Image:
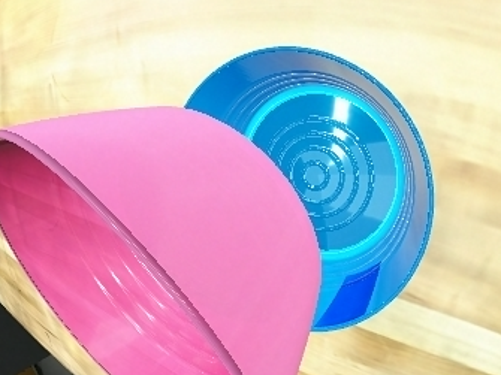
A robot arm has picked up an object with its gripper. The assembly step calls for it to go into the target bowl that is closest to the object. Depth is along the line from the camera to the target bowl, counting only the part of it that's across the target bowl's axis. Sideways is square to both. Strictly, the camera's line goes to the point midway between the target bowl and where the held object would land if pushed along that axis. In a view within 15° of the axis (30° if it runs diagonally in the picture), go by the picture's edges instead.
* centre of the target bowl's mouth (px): [281, 200]
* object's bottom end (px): [199, 233]
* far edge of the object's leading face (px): [148, 259]
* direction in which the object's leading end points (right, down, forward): [0.65, -0.55, 0.52]
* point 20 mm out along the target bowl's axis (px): [258, 214]
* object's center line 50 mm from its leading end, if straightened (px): [84, 296]
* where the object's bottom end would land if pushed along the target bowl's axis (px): [243, 208]

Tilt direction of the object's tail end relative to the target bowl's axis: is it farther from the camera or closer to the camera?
farther

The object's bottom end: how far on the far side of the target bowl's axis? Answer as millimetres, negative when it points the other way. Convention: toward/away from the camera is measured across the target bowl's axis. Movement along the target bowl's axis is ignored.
+18.1

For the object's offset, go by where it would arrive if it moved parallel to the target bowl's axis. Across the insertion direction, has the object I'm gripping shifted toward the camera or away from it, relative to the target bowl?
It has shifted away from the camera.

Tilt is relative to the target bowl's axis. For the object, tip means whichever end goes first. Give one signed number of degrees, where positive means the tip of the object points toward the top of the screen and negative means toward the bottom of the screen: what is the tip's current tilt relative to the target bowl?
9.7

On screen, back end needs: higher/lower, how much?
Higher, 9.7°
